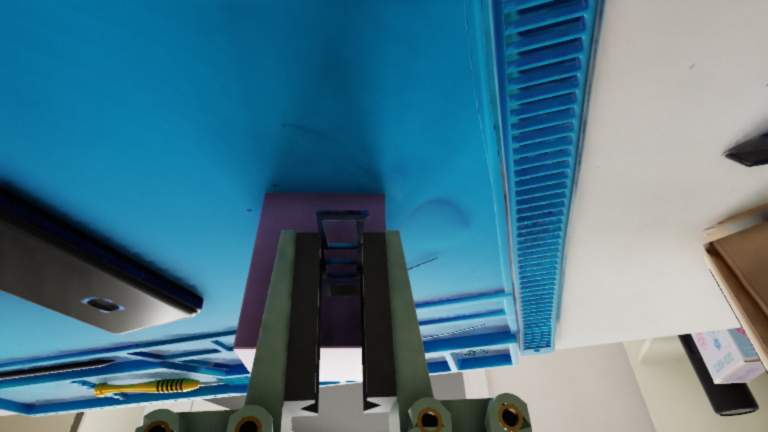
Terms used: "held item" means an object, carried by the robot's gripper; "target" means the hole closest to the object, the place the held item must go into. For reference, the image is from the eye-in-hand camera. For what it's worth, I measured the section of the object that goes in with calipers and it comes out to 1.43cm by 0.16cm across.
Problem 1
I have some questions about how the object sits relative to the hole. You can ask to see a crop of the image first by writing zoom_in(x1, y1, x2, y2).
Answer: zoom_in(270, 190, 390, 310)
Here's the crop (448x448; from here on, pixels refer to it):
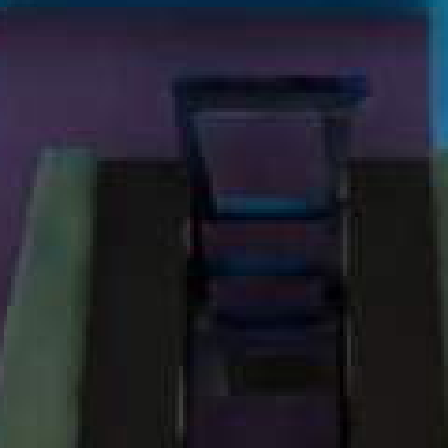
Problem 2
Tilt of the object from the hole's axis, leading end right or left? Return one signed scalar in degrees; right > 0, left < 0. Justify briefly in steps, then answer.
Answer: Leading end at [268, 321]
30 mm back along its center line: [258, 140]
If it were straight, that would be at [252, 144]
The difference has a component of 6.2 px right
At about 12.06 px/mm, that's 6.2 / 12.06 = 0.5 mm
Its back end leans asin(0.5 / 30) = 1° that way, so its leading end points left
Answer: -1
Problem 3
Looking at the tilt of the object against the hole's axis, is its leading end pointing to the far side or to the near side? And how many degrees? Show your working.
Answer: Leading end at [268, 321]
30 mm back along its center line: [258, 140]
If it were straight, that would be at [252, 144]
The difference has a component of 3.2 px to the far side
At about 9.69 px/mm, that's 3.2 / 9.69 = 0.3 mm
Its back end leans asin(0.3 / 30) = 1° that way, so its leading end points to the near side
Answer: near side, 1 degree
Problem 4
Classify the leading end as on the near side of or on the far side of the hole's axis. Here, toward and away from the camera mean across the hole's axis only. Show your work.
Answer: Leading end at [268, 321], hole at [307, 374]
Gap along the axis ≈ 2.1 mm
Pushed straight in, it lands at [269, 332]
Its miss has a component of 45.6 px to the far side
Scale that way ≈ 9.01 px/mm
Offset = 45.6 / 9.01 = 5.1 mm
Answer: far side
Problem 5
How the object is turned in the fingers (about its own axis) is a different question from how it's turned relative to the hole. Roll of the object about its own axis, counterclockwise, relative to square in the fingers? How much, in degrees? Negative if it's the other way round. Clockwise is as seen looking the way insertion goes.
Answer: -1
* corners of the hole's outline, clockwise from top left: [221, 354], [394, 354], [395, 394], [218, 395]
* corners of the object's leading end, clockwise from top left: [198, 315], [338, 313], [338, 327], [197, 329]
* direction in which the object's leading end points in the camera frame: [-0.05, 0.62, 0.78]
